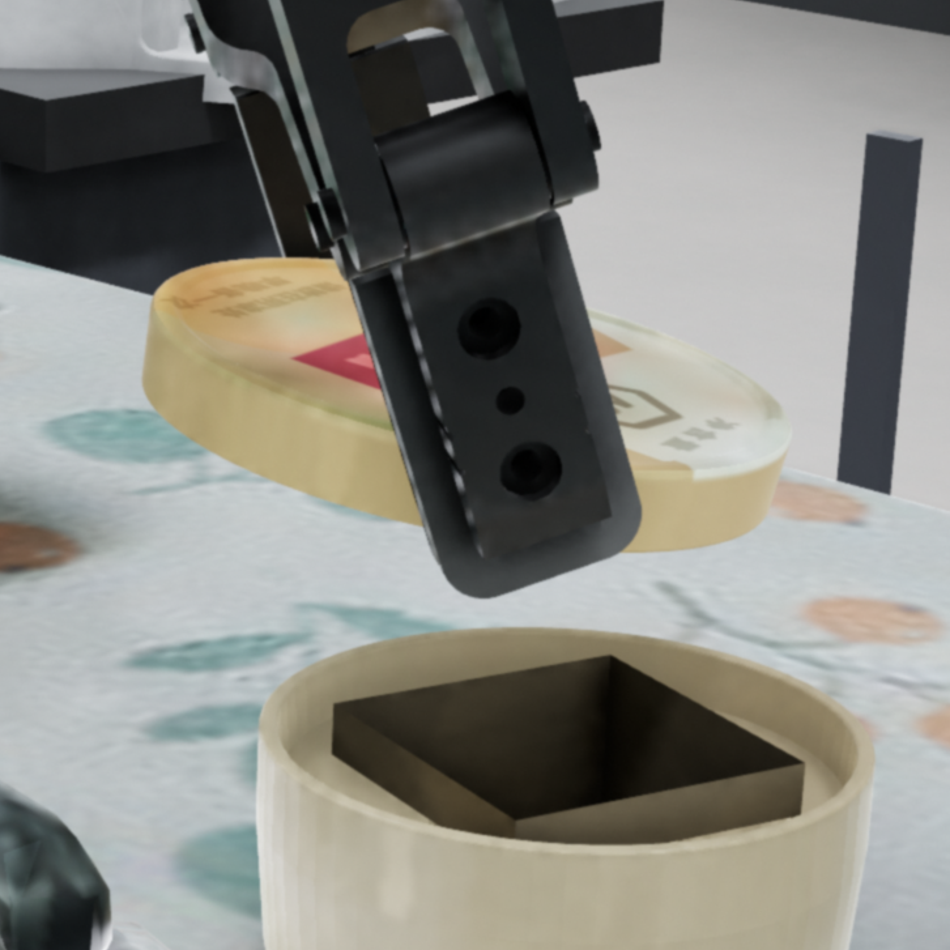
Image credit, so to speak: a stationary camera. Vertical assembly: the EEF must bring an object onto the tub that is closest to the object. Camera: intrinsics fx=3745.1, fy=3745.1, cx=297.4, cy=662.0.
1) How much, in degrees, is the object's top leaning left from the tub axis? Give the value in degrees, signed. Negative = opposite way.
-9
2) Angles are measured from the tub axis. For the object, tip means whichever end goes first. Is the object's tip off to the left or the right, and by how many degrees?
The left, 9°
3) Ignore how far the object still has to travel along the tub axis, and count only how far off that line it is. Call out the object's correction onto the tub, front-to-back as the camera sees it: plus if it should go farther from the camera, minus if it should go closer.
-28.2 mm
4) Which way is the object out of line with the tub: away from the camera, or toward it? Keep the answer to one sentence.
It is out of line away from the camera.
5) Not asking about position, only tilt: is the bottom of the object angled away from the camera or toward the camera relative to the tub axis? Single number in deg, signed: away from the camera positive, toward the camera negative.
-1
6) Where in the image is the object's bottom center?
(455, 437)
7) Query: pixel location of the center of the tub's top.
(565, 730)
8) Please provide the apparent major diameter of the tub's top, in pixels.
608
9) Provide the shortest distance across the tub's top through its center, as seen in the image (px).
219
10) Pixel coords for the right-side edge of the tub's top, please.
(878, 747)
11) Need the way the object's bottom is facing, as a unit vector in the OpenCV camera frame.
[-0.19, 0.92, 0.34]
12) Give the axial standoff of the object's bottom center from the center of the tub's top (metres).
0.0246
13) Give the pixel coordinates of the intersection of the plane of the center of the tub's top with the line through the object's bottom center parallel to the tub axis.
(446, 637)
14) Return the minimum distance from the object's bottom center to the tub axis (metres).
0.0316
